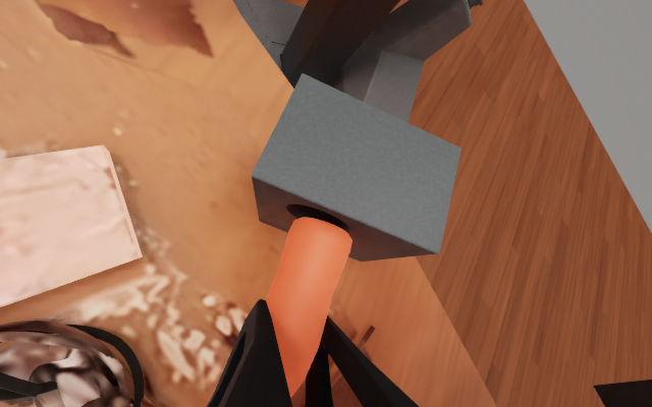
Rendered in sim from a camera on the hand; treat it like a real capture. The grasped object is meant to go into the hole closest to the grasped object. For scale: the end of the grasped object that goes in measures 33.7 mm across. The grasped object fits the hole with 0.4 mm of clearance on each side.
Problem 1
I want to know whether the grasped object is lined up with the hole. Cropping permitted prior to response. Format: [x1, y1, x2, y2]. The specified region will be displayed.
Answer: [210, 167, 450, 407]
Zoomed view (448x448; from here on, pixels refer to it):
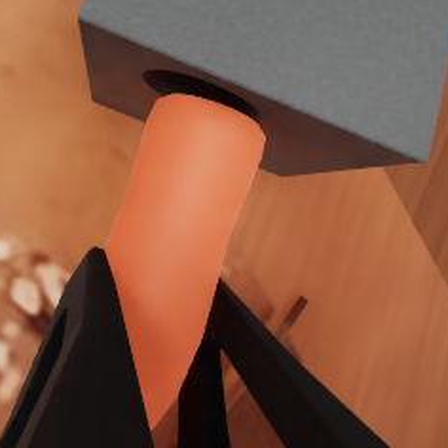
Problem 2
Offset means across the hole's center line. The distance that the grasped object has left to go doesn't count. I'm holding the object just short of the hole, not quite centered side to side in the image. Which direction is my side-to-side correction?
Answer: Leftward.
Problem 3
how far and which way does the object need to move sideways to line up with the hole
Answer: 4.6 mm left
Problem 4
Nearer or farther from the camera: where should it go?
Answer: nearer
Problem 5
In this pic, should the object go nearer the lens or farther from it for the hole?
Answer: Nearer
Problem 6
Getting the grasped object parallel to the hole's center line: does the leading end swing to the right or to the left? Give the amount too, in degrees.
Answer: 1 deg right
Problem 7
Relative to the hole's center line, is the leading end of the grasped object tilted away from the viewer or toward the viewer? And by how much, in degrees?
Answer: 0 deg
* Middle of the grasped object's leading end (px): (212, 113)
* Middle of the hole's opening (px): (200, 98)
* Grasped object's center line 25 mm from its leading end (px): (183, 199)
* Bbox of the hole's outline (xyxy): [141, 69, 261, 123]
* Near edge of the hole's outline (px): (206, 81)
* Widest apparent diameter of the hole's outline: 127 px
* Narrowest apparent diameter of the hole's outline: 32 px
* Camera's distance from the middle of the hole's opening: 13.1 cm
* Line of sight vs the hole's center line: 76 deg
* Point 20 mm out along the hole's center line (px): (174, 167)
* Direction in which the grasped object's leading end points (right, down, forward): [0.32, -0.90, 0.31]
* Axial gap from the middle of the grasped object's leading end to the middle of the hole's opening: 0.0014 m
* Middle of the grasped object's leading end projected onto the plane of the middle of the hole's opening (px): (214, 109)
